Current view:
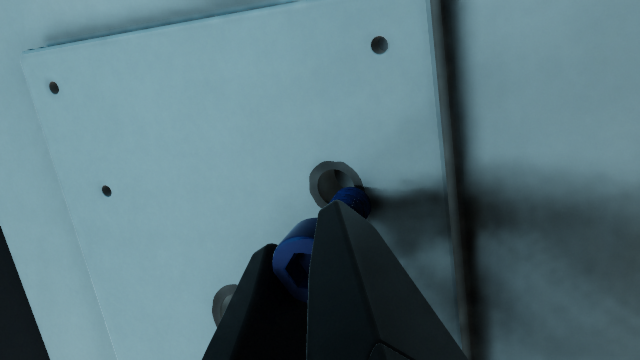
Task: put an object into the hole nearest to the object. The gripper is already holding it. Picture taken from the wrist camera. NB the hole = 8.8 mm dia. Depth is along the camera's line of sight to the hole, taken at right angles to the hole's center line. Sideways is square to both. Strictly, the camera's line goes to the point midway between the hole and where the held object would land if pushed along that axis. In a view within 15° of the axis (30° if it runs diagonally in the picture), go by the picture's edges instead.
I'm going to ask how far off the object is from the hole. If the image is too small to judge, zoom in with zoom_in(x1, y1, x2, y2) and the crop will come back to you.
zoom_in(300, 130, 420, 250)
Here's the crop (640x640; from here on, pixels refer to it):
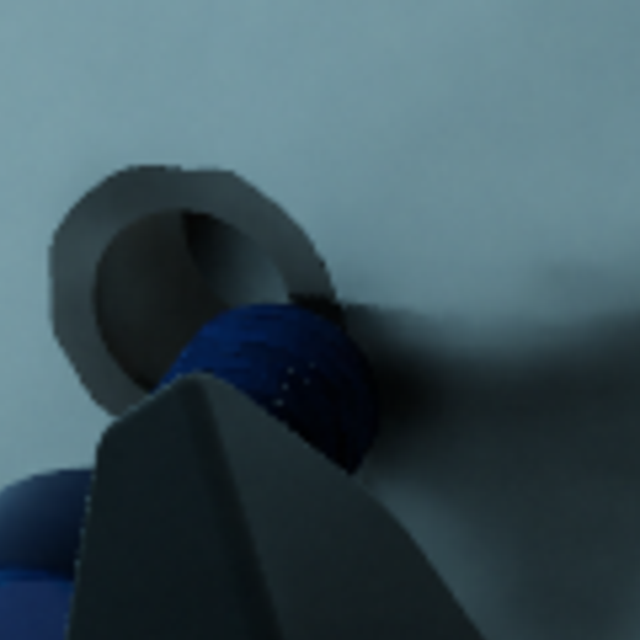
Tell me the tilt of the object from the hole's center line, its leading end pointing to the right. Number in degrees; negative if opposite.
-3
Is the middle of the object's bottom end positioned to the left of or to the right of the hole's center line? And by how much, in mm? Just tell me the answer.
right, 5 mm
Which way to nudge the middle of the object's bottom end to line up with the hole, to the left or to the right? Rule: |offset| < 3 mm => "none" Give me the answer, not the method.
left
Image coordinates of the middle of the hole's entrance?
[191, 311]
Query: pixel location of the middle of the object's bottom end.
[280, 394]
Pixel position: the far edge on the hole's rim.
[127, 377]
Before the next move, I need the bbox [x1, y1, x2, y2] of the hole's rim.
[93, 209, 293, 412]
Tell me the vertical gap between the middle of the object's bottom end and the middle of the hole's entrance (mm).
2 mm
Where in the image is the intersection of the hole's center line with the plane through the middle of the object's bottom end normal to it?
[173, 329]
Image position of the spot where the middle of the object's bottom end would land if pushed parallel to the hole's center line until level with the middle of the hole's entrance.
[297, 376]
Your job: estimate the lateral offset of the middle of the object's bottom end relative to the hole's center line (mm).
5 mm
